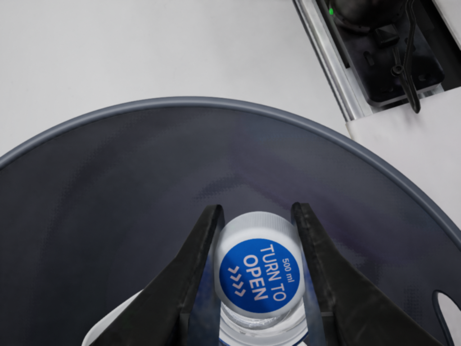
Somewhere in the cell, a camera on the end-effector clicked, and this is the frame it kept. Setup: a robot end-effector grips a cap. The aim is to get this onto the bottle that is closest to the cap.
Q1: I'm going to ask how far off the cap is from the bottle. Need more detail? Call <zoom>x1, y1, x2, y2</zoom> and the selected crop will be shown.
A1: <zoom>150, 106, 390, 346</zoom>
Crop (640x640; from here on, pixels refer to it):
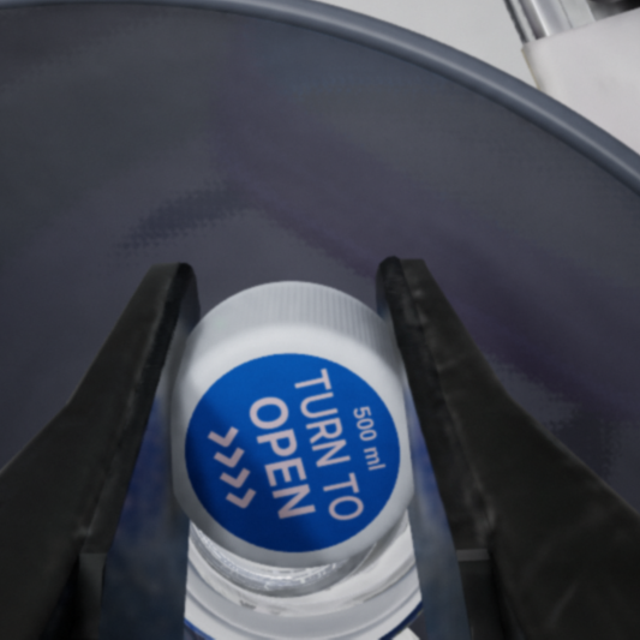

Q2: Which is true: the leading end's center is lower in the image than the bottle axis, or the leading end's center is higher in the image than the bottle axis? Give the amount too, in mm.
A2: 11 mm higher

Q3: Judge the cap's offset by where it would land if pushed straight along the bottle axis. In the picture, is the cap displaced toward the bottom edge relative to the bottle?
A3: No

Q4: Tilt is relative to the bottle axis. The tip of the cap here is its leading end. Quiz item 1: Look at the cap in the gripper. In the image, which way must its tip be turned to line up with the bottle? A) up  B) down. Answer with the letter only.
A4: B

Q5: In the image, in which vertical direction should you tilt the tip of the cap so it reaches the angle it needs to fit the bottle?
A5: Down
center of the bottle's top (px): (274, 486)
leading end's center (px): (292, 396)
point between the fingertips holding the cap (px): (281, 252)
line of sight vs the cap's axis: 23 deg
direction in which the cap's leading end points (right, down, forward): [0.08, -0.20, 0.98]
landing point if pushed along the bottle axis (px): (295, 401)
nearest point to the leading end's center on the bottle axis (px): (270, 487)
